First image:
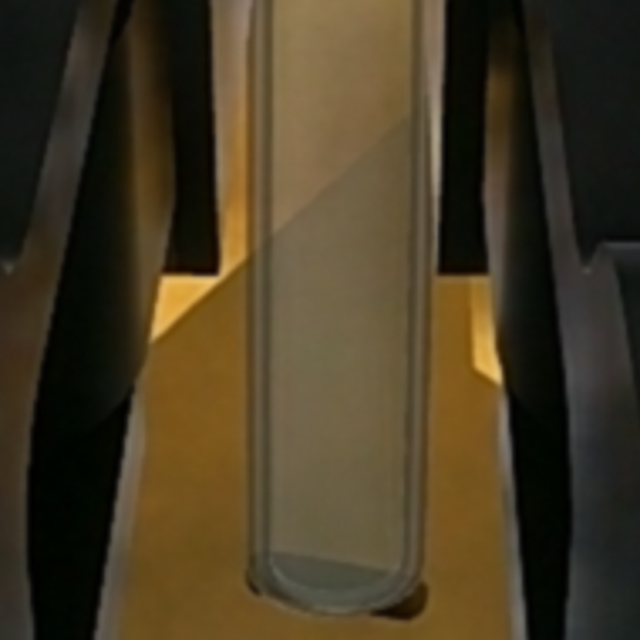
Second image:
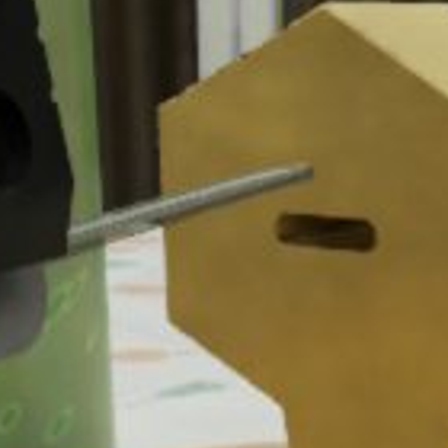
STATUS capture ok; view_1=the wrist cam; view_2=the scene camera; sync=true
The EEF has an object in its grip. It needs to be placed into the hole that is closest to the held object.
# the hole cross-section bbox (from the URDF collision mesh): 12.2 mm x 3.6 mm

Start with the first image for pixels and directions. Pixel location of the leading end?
(336,612)

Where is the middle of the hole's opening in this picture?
(336,584)

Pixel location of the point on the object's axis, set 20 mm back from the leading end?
(338,368)

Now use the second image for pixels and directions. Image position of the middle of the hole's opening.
(325,232)

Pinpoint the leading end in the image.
(285,174)

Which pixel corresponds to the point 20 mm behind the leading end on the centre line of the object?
(189,207)

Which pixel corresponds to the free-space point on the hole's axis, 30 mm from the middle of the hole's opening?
(179,269)

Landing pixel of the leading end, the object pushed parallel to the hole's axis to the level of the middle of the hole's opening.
(313,168)

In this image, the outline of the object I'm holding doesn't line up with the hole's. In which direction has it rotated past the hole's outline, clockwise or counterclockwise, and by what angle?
Counterclockwise, 12°.

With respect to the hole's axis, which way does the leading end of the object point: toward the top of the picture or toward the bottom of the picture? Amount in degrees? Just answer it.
4° up

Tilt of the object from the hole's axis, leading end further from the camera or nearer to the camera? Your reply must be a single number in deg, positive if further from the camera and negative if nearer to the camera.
0
